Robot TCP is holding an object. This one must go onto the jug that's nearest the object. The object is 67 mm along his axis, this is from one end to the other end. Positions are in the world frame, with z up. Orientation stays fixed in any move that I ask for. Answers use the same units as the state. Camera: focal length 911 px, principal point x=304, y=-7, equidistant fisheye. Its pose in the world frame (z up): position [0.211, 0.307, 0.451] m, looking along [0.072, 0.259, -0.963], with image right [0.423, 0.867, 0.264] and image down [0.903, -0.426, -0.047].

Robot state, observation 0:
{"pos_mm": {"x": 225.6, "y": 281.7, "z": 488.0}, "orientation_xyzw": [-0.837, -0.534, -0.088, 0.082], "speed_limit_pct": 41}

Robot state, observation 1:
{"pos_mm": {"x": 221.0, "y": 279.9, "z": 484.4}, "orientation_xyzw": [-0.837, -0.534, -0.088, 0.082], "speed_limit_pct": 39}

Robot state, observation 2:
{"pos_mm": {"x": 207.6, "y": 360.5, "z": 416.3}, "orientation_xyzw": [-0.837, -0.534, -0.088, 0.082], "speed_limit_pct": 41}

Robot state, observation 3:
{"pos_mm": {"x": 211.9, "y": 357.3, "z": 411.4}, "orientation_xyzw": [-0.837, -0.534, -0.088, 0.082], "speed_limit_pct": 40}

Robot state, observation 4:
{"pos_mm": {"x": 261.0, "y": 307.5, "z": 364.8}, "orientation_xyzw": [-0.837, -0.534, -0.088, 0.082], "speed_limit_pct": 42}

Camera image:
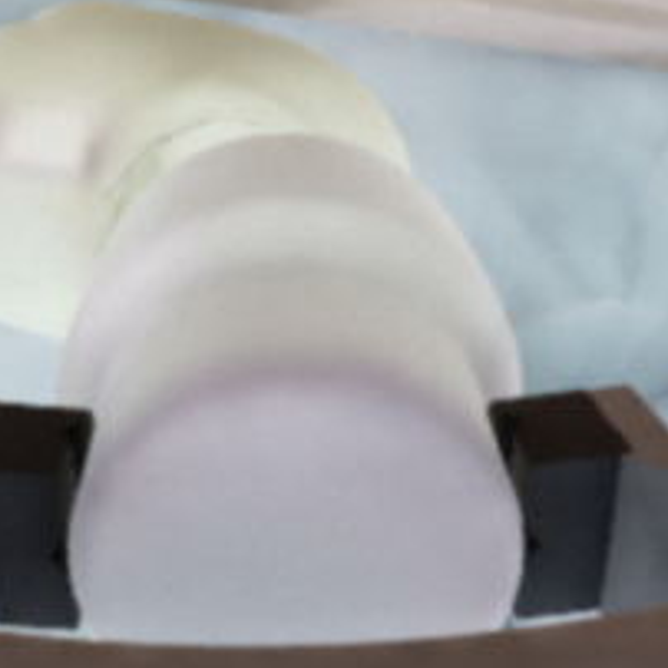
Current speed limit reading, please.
42%
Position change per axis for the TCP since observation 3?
{"x": 49.1, "y": -49.8, "z": -46.6}
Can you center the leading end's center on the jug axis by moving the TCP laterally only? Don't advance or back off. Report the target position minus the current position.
{"x": -1.2, "y": -0.1, "z": 0.0}
